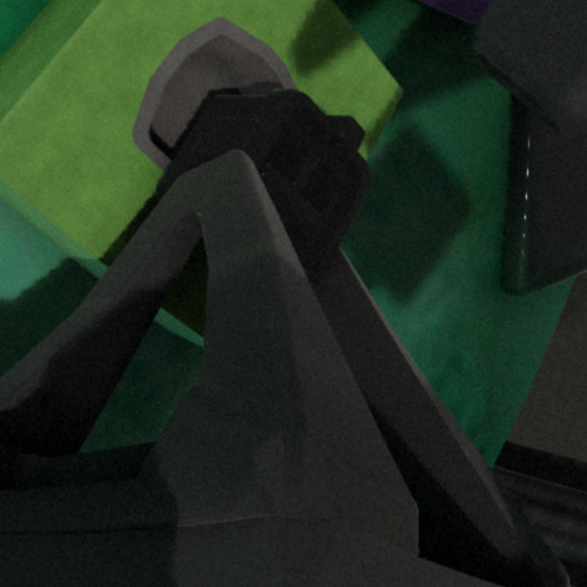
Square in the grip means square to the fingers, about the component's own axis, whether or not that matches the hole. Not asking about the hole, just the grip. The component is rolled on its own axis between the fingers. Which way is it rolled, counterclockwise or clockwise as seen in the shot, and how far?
Counterclockwise, 2°

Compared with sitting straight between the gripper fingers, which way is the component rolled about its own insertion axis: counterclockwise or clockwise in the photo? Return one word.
counterclockwise

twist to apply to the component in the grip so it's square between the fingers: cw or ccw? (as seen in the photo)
cw

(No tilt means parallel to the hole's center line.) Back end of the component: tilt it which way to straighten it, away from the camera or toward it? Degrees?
Toward the camera, 4°

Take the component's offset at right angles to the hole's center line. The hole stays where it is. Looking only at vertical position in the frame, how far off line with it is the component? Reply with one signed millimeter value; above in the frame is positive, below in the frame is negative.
-11 mm

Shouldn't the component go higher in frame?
Yes

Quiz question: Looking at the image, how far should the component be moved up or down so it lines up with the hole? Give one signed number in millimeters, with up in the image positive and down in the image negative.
+11 mm

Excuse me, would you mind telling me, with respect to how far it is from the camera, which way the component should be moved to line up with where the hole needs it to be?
Farther from the camera

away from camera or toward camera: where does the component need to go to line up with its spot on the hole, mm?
away from camera, 1 mm
